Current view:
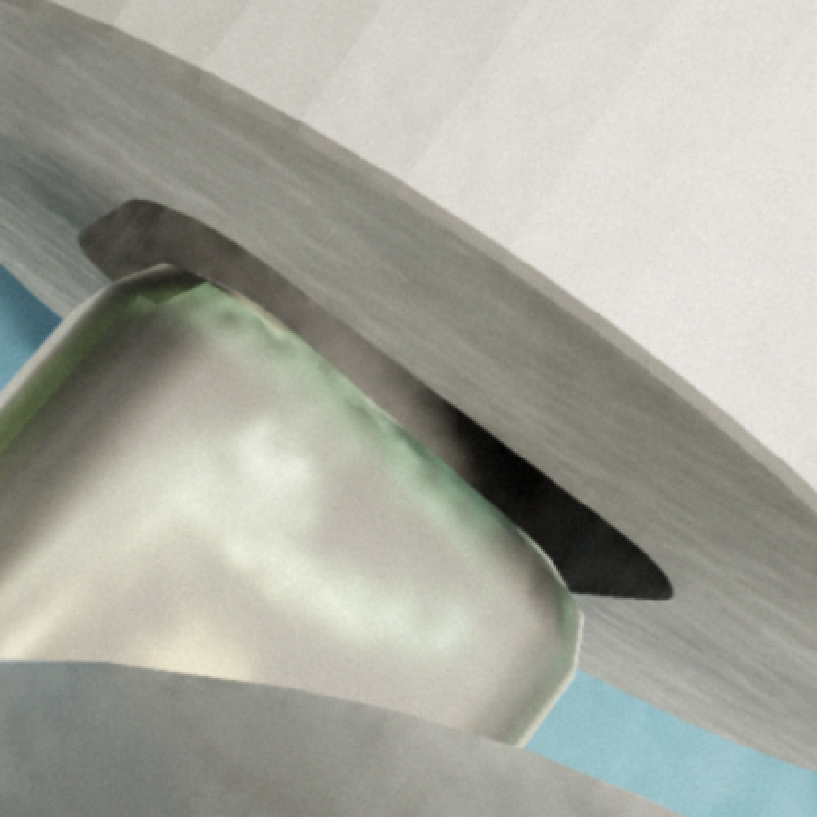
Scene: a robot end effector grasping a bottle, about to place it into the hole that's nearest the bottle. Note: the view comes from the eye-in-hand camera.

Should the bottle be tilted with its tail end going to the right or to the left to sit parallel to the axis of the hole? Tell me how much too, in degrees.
4 degrees right
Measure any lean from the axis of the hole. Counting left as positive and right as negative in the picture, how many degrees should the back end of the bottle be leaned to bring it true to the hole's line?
-4°
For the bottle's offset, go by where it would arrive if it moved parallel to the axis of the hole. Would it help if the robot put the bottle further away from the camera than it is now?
Yes
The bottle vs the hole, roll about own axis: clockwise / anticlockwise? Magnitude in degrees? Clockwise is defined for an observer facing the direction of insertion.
2 degrees anticlockwise
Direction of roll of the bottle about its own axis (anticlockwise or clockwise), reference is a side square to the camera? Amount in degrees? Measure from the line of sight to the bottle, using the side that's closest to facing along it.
10 degrees clockwise
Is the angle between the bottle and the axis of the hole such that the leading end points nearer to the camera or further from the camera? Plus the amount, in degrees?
1 degree further
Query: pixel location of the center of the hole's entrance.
[361, 409]
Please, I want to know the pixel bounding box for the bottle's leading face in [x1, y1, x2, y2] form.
[127, 252, 589, 612]
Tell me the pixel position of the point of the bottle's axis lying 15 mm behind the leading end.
[230, 586]
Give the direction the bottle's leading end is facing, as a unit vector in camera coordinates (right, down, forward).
[0.63, -0.76, 0.17]
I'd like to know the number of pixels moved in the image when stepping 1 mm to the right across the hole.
12.5
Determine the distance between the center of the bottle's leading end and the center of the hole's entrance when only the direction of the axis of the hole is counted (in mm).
3.4
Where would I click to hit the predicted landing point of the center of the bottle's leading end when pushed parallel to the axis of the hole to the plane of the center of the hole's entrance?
[372, 405]
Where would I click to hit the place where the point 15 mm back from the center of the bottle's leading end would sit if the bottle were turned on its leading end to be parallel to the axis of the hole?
[242, 596]
